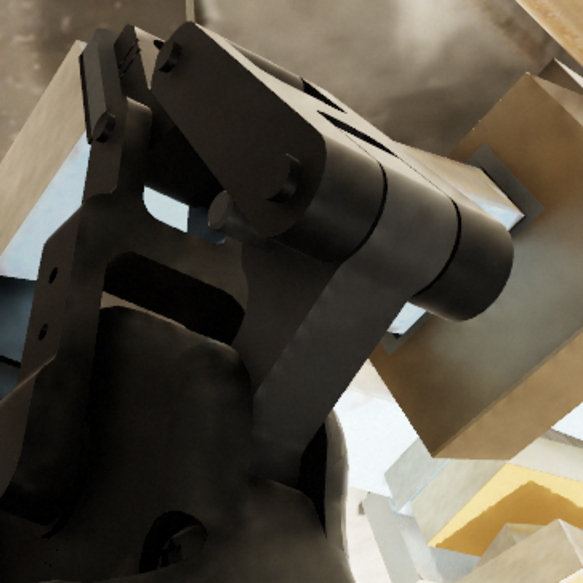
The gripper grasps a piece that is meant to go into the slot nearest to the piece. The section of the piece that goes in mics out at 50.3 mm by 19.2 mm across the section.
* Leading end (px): (441,253)
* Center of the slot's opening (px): (435,251)
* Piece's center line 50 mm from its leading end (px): (329,227)
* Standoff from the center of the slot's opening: 3.2 mm
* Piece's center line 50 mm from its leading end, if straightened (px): (326,228)
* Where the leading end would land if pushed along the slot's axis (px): (447,254)
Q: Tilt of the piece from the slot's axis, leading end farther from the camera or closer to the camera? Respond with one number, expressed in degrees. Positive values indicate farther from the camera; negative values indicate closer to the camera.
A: 1
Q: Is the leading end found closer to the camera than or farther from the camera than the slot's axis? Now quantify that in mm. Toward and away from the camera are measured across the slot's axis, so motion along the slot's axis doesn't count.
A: Closer, 4.2 mm
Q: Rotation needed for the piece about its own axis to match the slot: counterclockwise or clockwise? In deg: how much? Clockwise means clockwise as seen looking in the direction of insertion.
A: Clockwise, 1 degree
